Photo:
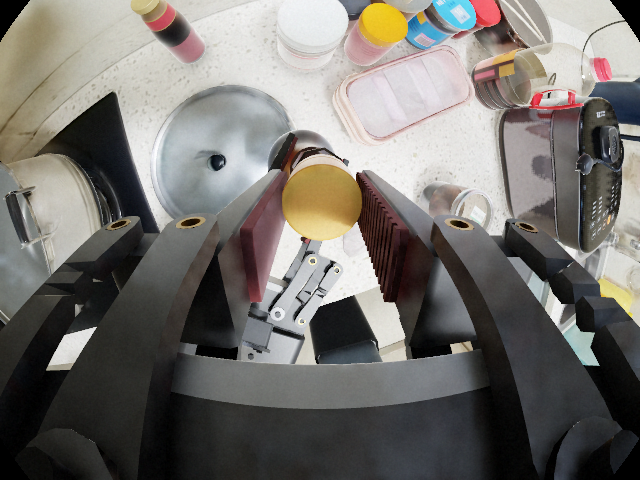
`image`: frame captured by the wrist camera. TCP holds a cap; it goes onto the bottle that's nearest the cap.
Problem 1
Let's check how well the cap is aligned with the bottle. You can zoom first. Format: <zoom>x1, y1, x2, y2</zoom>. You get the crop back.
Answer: <zoom>270, 130, 390, 250</zoom>
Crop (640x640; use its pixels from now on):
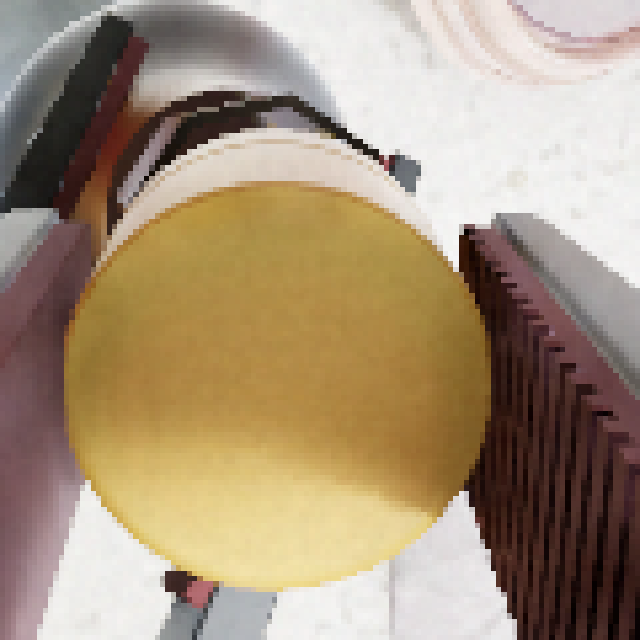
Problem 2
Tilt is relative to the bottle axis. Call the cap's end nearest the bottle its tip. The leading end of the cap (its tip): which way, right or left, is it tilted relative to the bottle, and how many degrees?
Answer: Right, 8°
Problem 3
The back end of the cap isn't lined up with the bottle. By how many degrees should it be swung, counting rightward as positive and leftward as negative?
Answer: +8°
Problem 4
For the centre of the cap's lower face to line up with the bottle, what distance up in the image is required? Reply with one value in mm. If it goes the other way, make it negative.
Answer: +6.1
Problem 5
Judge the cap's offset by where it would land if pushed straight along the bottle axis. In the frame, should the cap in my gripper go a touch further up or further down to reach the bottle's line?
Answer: up
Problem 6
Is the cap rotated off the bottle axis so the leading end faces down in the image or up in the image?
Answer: up
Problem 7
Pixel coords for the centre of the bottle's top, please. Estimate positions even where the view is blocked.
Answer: (266, 229)
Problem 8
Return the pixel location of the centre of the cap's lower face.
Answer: (273, 294)
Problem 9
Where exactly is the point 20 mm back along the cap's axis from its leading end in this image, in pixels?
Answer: (275, 354)
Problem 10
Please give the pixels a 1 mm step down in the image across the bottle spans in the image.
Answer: 9.8
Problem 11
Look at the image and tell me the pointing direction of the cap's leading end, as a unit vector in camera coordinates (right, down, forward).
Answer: [0.00, -0.45, 0.89]
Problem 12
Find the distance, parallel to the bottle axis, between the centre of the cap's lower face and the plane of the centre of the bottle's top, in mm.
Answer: Can't tell exactly when looking along the axis: about 1 to 16 mm. A look from the side would help.
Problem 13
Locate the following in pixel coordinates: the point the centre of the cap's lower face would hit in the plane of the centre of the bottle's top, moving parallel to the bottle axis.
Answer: (266, 288)
